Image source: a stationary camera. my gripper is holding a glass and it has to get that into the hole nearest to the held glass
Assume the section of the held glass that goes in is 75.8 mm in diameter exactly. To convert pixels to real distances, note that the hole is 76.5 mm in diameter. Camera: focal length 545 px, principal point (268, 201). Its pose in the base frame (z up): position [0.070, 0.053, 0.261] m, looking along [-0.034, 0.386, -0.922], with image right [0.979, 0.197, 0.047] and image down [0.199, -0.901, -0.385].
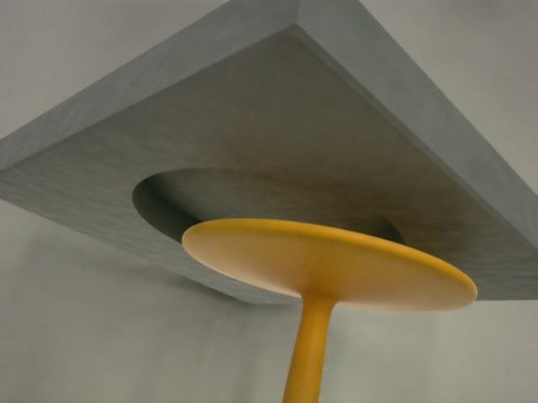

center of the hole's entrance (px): (266, 233)
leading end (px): (324, 268)
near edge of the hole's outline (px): (268, 174)
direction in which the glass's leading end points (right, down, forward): [0.21, -0.92, 0.33]
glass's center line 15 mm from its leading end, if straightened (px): (314, 324)
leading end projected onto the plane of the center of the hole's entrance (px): (329, 238)

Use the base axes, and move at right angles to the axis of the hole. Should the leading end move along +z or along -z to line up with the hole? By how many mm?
6 mm -z

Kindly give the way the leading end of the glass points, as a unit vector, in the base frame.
[0.01, 1.00, 0.06]

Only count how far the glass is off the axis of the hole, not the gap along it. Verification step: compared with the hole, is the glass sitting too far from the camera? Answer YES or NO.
NO

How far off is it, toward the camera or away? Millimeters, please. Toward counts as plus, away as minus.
+6 mm

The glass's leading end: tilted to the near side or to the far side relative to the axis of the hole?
near side

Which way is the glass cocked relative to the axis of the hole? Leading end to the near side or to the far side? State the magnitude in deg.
3.7 degrees to the near side

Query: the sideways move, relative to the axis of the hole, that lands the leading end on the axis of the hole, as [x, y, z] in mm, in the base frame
[-17.0, 0.0, -6.2]
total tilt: 3.7 degrees
